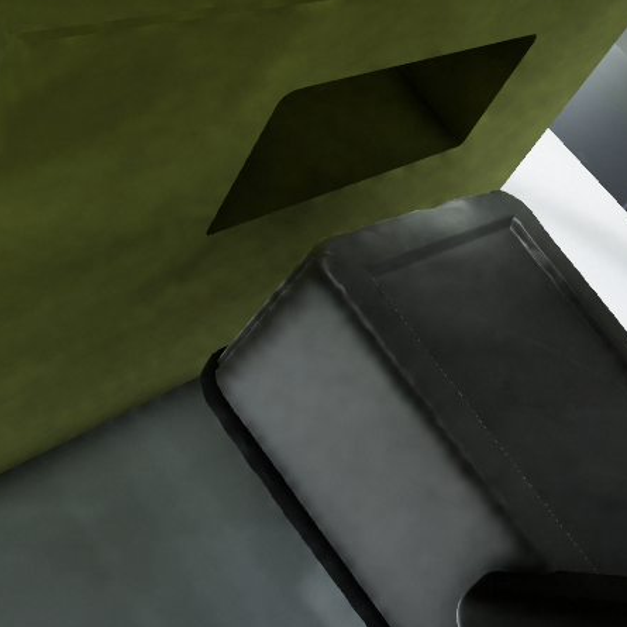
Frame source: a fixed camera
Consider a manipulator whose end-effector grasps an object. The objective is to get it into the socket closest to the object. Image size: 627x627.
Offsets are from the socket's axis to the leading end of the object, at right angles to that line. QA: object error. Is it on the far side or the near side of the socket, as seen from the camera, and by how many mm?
Far side, 7.5 mm
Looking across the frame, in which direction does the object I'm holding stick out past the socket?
To the left.
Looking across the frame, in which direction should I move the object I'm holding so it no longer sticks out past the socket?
To the right.
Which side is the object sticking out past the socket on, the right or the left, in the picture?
left
